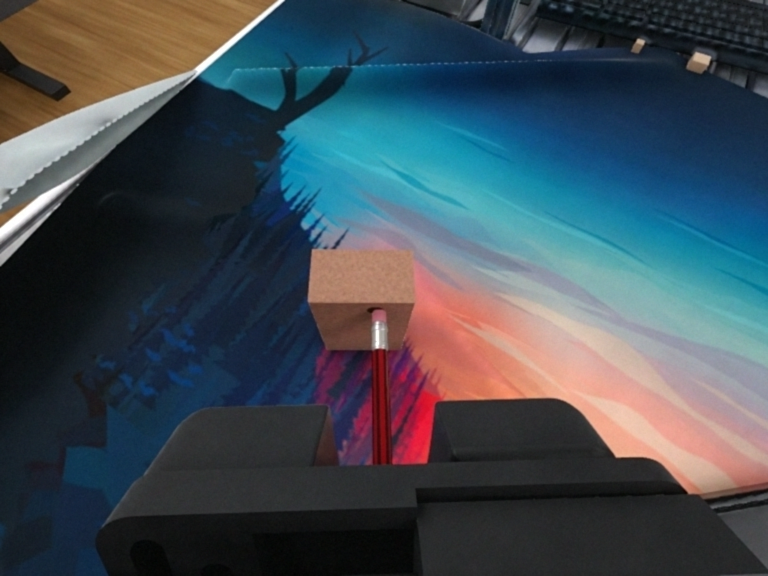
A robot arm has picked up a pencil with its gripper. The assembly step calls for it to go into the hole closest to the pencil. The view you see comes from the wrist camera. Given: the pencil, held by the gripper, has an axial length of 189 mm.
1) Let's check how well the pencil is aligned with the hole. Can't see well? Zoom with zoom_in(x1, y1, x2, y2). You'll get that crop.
zoom_in(330, 290, 430, 390)
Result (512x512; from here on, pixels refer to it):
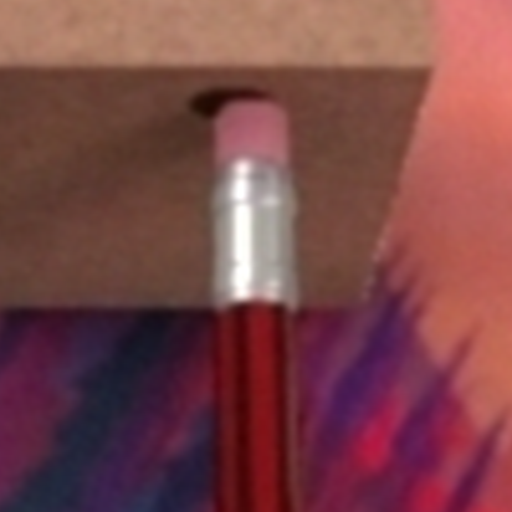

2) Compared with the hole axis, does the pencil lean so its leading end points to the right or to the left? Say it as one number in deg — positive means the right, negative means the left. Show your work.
Leading end at [251, 112]
30 mm back along its center line: [258, 393]
If it were straight, that would be at [253, 404]
The difference has a component of 4.3 px to the right
At about 10.49 px/mm, that's 4.3 / 10.49 = 0.4 mm
Its tail end leans asin(0.4 / 30) = 1° that way, so its leading end points to the left
=> -1

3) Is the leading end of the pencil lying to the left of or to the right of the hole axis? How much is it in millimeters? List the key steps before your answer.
Leading end at [251, 112], hole at [231, 104]
Gap along the axis ≈ 0.7 mm
Pushed straight in, it lands at [251, 106]
Its miss has a component of 19.7 px to the right
Scale that way ≈ 9.71 px/mm
Offset = 19.7 / 9.71 = 2.0 mm
=> right, 2.0 mm

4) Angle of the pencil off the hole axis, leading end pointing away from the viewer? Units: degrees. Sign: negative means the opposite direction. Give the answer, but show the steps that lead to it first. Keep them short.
If it were straight, the pencil would be seen about 69° from end-on
It's seen about 62° from end-on
Its tail end leans 69 - 62 = 7° toward the viewer, so its leading end points away from the viewer
=> 7

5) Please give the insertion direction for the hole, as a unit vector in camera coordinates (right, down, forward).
[-0.01, -0.91, 0.42]

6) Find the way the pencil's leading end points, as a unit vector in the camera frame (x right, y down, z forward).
[-0.03, -0.85, 0.53]

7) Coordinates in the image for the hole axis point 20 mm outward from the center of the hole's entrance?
[232, 294]
